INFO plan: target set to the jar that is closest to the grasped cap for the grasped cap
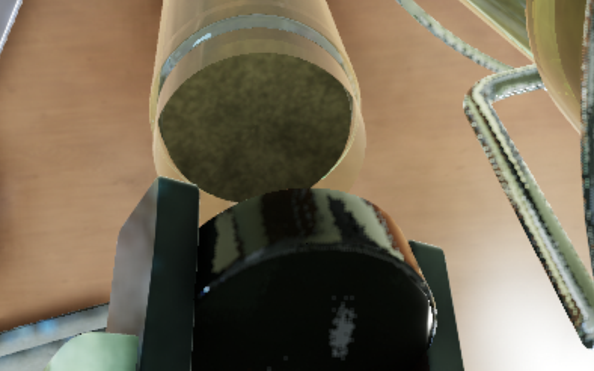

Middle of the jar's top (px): (257, 125)
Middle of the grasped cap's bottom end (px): (288, 288)
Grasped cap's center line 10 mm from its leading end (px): (300, 333)
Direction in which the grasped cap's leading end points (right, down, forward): [-0.18, -0.49, 0.85]
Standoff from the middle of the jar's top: 29 mm
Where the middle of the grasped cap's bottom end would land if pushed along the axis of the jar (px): (274, 192)
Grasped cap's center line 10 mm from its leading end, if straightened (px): (294, 330)

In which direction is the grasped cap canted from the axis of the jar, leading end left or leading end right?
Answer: Left

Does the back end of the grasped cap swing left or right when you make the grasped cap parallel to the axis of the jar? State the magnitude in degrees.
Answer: Left, 6°

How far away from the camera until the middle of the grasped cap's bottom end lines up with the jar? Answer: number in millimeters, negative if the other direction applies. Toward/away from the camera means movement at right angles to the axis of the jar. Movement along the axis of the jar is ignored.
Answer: -16

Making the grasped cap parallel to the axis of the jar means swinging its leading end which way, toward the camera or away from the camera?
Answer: Away

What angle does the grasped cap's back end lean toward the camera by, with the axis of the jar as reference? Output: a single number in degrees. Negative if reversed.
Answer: -5

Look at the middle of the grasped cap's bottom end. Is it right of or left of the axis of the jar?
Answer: Right
